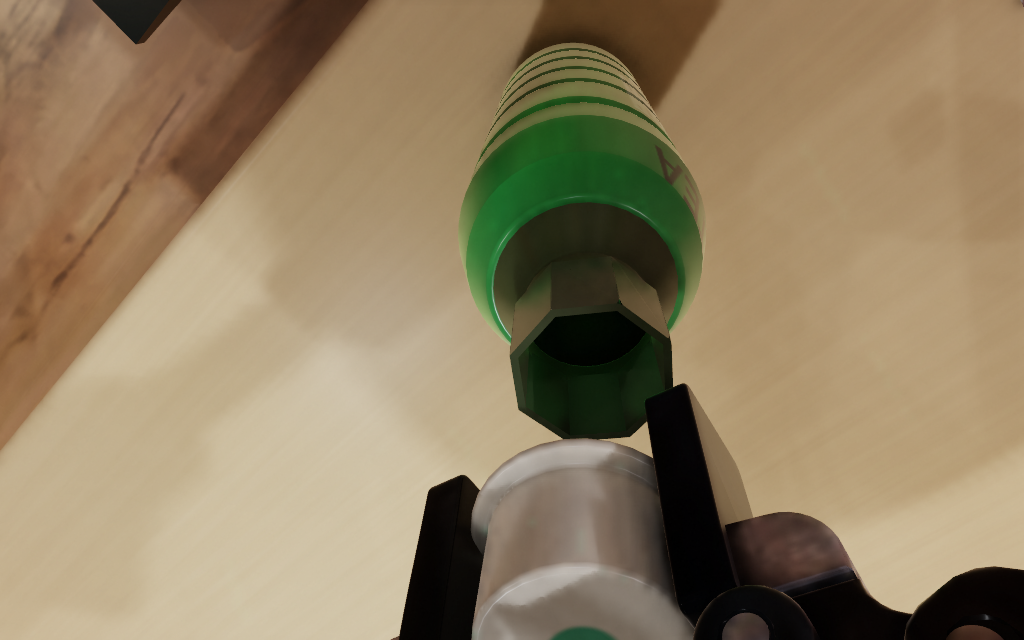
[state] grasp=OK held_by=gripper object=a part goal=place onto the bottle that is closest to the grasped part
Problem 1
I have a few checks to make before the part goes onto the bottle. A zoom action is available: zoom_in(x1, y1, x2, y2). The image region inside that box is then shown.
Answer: zoom_in(330, 70, 900, 640)
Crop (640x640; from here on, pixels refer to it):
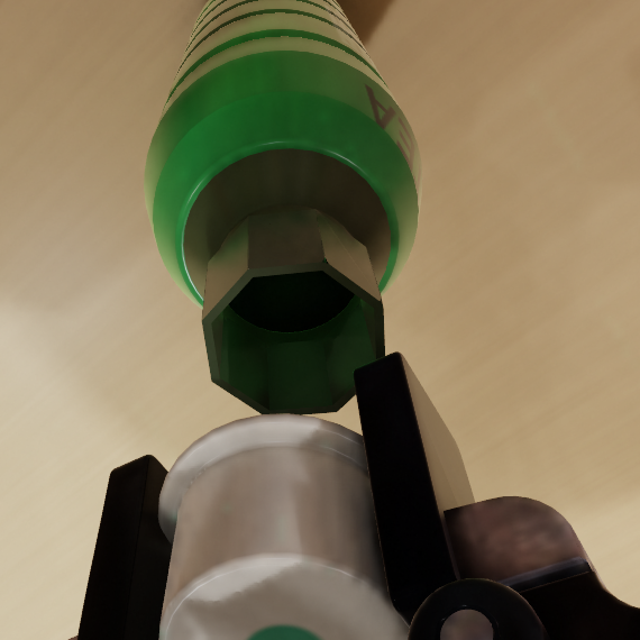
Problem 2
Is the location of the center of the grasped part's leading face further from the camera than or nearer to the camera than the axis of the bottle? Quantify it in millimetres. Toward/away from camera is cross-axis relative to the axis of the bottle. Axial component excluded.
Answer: Further, 17.2 mm
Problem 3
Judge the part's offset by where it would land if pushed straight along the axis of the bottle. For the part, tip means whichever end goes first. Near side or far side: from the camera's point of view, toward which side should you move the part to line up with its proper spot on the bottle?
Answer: Near side
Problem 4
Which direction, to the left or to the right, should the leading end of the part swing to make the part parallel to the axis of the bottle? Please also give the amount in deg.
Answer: Left, 1°
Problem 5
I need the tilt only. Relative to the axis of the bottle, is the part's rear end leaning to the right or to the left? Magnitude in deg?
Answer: Left, 1°
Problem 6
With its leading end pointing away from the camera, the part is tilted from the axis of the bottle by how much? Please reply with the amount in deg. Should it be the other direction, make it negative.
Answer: 3
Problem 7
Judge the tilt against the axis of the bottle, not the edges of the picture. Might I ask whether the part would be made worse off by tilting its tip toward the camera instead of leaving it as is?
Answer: No
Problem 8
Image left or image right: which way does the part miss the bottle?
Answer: Image left
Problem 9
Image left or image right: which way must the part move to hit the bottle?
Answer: Image right
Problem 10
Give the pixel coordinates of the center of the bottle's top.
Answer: [294, 345]
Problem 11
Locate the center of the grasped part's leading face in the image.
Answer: [283, 515]
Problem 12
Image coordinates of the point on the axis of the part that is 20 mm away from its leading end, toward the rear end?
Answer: [286, 631]
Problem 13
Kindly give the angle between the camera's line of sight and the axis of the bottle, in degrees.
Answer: 33°
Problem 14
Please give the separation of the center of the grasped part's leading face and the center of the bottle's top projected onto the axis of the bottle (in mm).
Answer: 18.0 mm
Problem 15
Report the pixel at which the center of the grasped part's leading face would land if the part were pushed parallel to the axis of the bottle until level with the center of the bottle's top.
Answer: [279, 434]
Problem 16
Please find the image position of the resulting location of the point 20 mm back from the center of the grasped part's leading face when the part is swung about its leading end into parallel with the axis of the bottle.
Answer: [290, 636]
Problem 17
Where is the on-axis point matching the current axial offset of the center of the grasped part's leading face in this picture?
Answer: [301, 418]
